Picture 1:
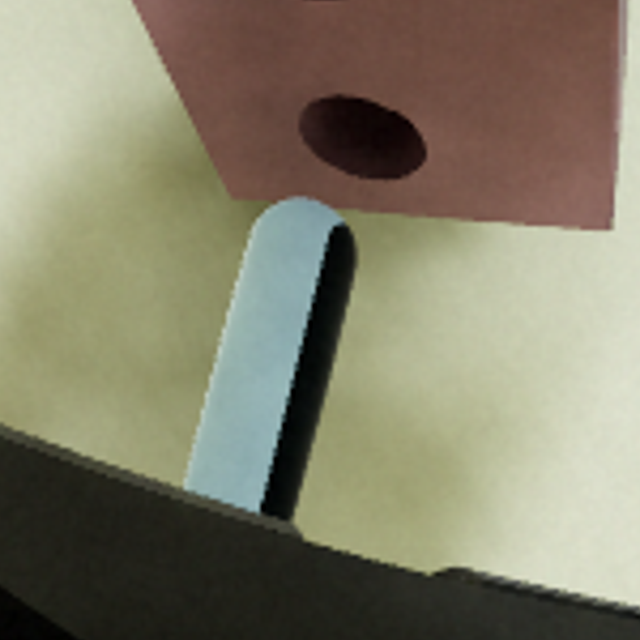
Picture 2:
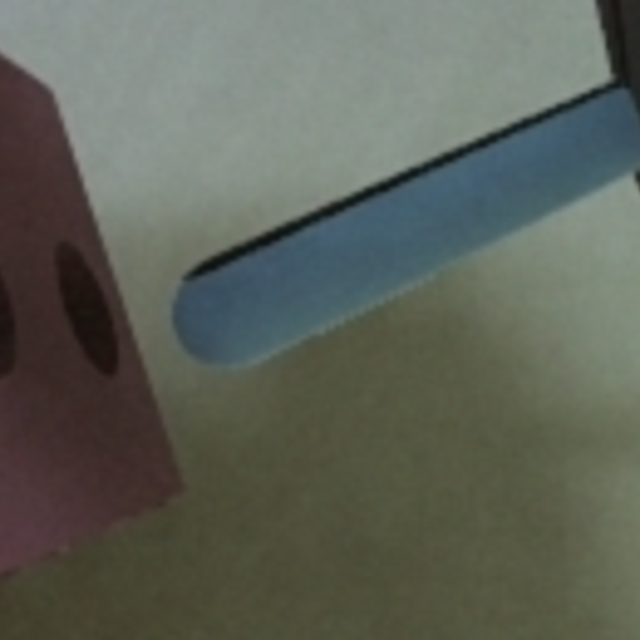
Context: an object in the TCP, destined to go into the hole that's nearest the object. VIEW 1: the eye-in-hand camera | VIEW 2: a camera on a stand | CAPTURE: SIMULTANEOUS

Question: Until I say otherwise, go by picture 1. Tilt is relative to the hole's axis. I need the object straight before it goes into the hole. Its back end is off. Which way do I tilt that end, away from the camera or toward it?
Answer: Away from the camera.
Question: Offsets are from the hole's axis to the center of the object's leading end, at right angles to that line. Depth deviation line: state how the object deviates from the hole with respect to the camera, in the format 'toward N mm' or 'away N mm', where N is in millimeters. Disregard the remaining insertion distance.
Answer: away 7.5 mm
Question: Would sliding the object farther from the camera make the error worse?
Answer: Yes
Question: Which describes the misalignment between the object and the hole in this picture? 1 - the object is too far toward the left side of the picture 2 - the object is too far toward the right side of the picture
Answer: 1
